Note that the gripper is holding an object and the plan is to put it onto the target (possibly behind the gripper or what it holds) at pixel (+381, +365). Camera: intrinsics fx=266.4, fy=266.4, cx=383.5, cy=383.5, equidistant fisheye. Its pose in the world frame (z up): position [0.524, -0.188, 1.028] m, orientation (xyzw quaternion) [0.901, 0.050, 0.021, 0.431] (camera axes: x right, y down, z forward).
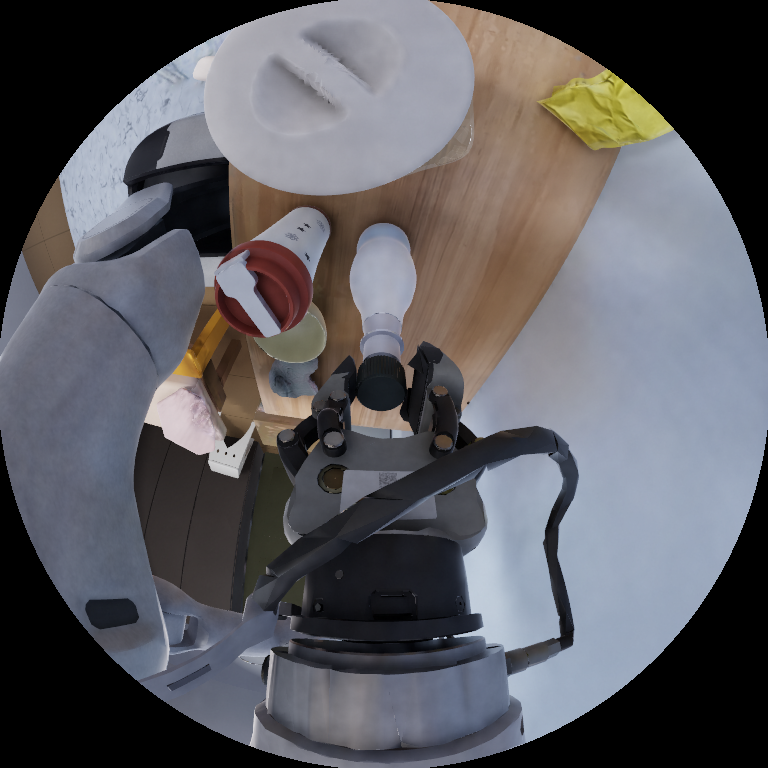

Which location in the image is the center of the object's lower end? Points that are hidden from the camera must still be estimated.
(381, 374)

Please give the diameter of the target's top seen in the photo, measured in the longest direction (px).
38 px

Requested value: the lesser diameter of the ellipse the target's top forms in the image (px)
26 px

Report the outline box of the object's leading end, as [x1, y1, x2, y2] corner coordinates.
[357, 354, 405, 392]

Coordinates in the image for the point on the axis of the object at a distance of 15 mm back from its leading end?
(381, 390)

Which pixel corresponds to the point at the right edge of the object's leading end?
(405, 374)

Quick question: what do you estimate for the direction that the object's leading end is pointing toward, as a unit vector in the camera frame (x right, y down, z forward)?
[0.00, -0.66, 0.75]

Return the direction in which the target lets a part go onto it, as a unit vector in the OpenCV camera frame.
[0.01, -0.78, 0.63]

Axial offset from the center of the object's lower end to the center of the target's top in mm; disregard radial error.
8.0 mm

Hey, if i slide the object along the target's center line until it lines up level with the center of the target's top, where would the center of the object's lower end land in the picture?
(381, 365)

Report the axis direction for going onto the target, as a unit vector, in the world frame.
[0.00, 0.00, -1.00]

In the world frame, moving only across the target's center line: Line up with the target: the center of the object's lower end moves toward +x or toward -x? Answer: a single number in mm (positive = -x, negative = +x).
-0.2

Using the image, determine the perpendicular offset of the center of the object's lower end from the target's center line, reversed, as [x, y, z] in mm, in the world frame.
[0.2, -0.3, 0.0]

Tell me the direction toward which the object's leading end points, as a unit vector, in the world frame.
[0.01, -0.17, -0.98]

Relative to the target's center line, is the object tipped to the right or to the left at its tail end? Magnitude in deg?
0°

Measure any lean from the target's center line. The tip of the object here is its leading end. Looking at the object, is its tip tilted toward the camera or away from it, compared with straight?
away

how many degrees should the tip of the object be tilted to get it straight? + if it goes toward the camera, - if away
+10°
